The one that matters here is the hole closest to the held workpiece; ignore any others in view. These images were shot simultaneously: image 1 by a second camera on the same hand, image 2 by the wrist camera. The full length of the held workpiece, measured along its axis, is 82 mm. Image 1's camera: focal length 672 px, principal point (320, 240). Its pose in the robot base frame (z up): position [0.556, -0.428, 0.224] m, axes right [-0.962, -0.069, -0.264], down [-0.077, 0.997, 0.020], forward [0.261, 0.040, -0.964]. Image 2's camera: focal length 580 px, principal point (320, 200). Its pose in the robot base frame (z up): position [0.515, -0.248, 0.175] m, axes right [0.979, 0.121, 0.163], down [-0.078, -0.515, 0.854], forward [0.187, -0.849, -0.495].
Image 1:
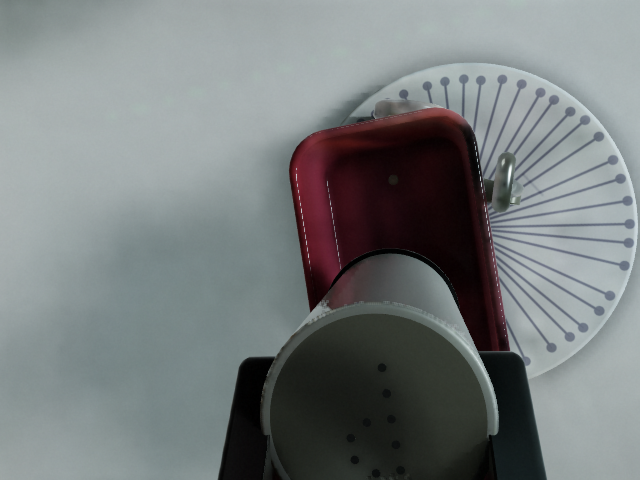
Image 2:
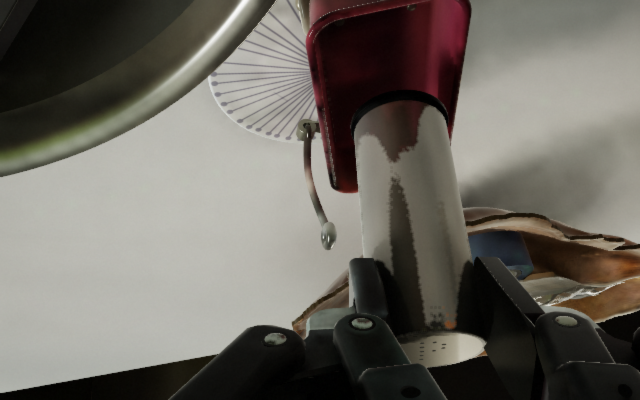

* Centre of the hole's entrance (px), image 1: (402, 311)
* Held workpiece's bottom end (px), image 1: (391, 314)
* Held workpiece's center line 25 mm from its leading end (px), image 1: (388, 334)
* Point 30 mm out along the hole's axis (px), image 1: (382, 328)
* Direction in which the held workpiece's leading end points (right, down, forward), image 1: [0.13, -0.06, 0.99]
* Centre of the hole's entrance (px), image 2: (389, 114)
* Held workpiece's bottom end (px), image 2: (398, 122)
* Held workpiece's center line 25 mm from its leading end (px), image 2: (406, 180)
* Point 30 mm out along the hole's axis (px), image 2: (409, 185)
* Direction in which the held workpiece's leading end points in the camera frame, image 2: [-0.03, -0.84, 0.54]
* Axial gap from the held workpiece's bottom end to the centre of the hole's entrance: 4.3 mm
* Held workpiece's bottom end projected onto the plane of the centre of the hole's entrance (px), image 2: (395, 112)
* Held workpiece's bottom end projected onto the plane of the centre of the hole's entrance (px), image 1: (393, 312)
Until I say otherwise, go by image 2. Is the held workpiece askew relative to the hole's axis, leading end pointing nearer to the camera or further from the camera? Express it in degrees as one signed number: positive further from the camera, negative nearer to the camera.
4.8
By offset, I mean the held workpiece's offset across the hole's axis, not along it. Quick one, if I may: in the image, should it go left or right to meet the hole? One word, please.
left
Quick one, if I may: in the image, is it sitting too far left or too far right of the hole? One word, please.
right
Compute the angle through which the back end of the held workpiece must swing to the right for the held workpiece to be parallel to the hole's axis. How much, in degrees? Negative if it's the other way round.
6.6
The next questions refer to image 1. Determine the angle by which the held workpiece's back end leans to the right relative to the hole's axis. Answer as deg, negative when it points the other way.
7.9
